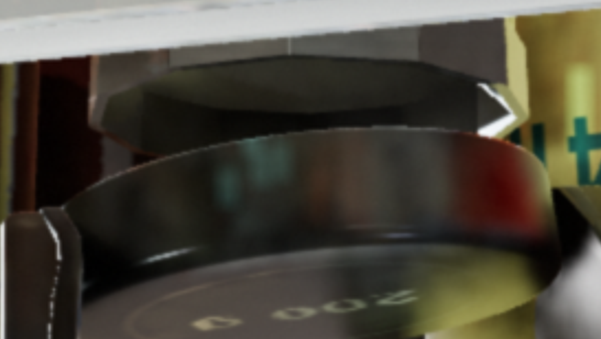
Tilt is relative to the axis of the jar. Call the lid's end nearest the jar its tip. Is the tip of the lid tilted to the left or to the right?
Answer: The tip is tilted to the left.
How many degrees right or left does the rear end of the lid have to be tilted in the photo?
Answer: 8° left.
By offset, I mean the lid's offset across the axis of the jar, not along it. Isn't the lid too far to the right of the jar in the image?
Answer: No
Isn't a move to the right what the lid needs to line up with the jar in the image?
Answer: Yes
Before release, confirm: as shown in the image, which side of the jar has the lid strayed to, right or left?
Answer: Left
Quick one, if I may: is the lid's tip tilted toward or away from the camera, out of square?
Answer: Away
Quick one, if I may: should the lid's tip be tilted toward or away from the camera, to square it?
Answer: Toward
